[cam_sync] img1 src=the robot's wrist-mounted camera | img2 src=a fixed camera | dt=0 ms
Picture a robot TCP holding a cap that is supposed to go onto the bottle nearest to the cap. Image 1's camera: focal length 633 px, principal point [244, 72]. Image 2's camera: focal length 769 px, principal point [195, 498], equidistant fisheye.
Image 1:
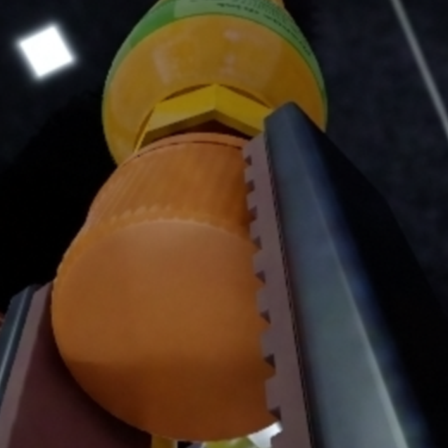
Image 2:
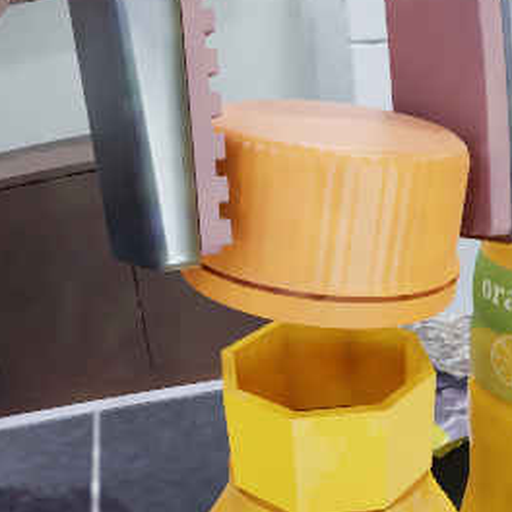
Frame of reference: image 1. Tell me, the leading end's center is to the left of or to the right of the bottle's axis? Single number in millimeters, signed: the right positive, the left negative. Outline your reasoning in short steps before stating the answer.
Leading end at [211, 246], bottle at [209, 196]
Gap along the axis ≈ 11.3 mm
Pushed straight on, it lands at [213, 207]
Its miss has a component of 4.6 px to the right
Scale that way ≈ 6.76 px/mm
Offset = 4.6 / 6.76 = 0.7 mm
So: 0.7
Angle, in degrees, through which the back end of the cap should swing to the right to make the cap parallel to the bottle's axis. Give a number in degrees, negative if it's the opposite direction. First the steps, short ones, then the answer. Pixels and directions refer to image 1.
Leading end at [211, 246]
10 mm back along its center line: [196, 293]
If it were straight, that would be at [208, 290]
The difference has a component of 12.5 px to the left
At about 8.62 px/mm, that's 12.5 / 8.62 = 1.5 mm
Its back end leans asin(1.5 / 10) = 9° that way, so its leading end points to the right
So: 9
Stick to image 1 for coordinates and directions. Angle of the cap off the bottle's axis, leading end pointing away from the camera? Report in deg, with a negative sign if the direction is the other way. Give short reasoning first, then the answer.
Leading end at [211, 246]
10 mm back along its center line: [196, 293]
If it were straight, that would be at [208, 290]
The difference has a component of 4.0 px further from the camera
At about 7.61 px/mm, that's 4.0 / 7.61 = 0.5 mm
Its back end leans asin(0.5 / 10) = 3° that way, so its leading end points nearer to the camera
So: -3
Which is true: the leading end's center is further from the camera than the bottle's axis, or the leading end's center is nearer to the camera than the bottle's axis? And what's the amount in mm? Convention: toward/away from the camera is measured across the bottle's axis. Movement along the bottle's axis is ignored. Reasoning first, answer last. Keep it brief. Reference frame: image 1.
Image 1: leading end at [211, 246], bottle at [209, 196]
Image 2: leading end at [318, 267], bottle at [325, 359]
Let g be the gap along the axis, d the offset away from image 1's camera, and s the offset to the right in image 1
s ≈ 0.7 mm
In image 1 it looks 6.4 mm out along the axis: 0.43 g + 0.9 d - 0.01 s = 6.4
In image 2 it looks 10.8 mm out along the axis: 0.88 g + 0.46 d + 0.14 s = 10.8
Solving: g = 11.2 mm, d = 1.7 mm
So: 1.7 mm further
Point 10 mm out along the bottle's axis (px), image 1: [207, 229]
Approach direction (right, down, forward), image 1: [-0.02, -0.25, 0.97]
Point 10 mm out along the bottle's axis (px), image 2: [320, 283]
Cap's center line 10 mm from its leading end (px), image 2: [326, 185]
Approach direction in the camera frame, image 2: [0.13, 0.78, 0.61]
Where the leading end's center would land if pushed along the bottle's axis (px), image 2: [323, 352]
